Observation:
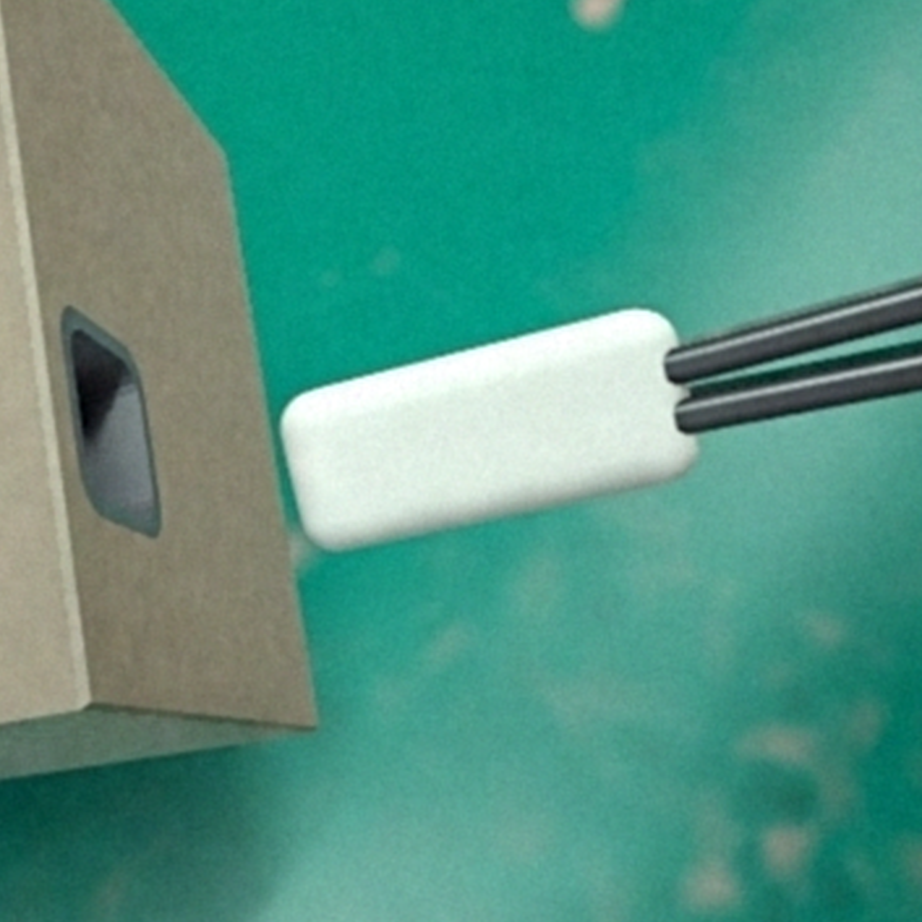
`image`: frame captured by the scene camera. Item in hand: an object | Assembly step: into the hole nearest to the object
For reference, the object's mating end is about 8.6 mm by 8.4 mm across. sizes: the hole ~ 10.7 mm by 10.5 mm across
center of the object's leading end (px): (301, 474)
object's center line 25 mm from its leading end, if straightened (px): (824, 352)
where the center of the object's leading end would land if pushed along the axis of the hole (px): (113, 517)
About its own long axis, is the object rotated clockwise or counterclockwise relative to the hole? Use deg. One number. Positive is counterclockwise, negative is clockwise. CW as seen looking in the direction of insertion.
18
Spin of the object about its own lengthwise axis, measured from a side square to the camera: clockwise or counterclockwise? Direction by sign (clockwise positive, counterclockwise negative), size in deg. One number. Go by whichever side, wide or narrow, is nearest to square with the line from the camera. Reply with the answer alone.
-4
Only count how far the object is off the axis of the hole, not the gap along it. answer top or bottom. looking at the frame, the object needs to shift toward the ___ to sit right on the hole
top
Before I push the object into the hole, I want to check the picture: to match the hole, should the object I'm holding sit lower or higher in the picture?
higher
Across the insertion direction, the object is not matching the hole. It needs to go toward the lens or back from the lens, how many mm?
Back from the lens, 4 mm.
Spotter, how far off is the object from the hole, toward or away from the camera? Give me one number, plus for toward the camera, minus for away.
+4 mm
